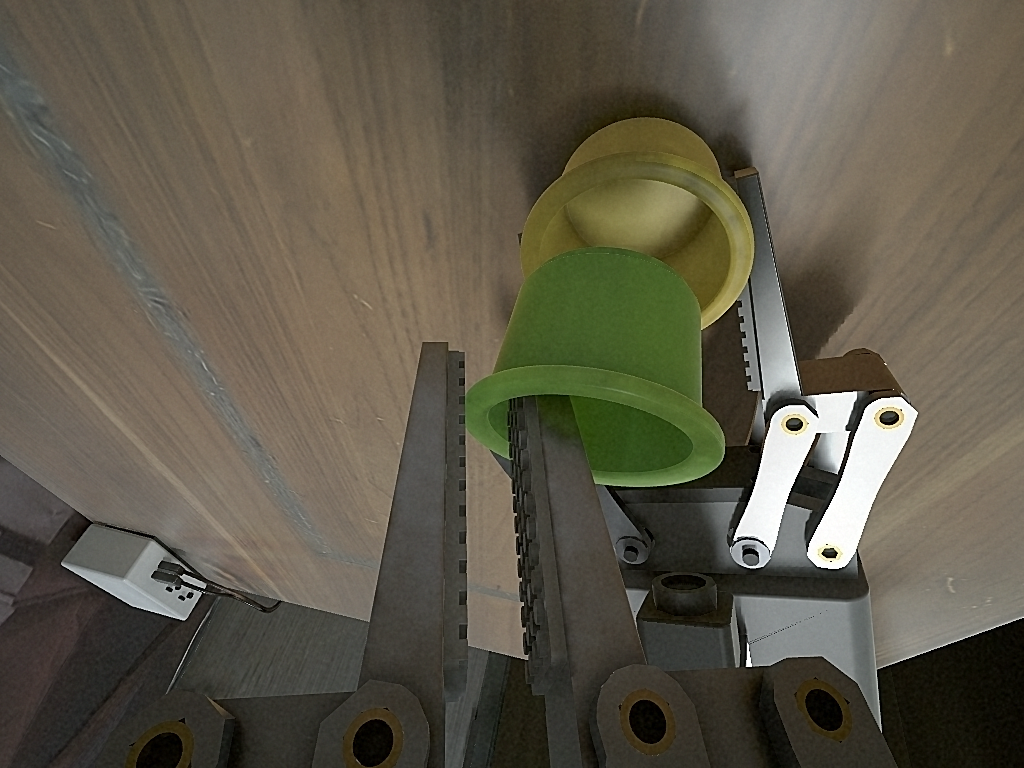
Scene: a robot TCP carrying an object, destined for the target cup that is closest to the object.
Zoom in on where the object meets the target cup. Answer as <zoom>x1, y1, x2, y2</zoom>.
<zoom>380, 60, 820, 500</zoom>
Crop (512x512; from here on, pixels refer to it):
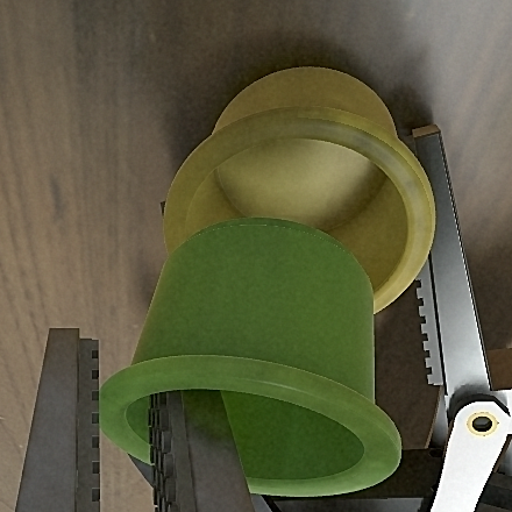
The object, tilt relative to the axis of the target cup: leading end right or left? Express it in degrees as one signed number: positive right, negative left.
1
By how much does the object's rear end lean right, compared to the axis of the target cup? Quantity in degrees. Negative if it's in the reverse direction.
-1
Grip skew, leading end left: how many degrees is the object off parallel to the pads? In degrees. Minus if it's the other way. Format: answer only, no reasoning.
-14
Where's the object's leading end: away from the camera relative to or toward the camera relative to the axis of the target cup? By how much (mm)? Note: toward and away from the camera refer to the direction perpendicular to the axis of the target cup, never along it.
Toward, 1.5 mm
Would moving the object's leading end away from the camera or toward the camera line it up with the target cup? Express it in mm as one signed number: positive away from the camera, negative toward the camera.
1.5
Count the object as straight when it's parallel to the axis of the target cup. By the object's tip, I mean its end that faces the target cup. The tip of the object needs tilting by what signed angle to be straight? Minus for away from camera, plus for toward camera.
-13°
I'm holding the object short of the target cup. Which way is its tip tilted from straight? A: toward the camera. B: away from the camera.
A
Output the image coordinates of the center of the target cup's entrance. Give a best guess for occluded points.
(291, 242)
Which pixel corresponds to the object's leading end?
(264, 282)
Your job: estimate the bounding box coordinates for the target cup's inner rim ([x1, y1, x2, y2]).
[183, 140, 408, 320]
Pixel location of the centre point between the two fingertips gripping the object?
(124, 390)
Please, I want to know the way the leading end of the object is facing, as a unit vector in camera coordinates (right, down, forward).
[0.21, -0.88, 0.44]
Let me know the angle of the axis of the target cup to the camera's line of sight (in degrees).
37°
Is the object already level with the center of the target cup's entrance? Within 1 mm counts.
No
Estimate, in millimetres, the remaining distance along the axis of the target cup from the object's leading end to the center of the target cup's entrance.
14.7 mm
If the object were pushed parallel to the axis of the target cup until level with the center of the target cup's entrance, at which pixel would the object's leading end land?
(271, 235)
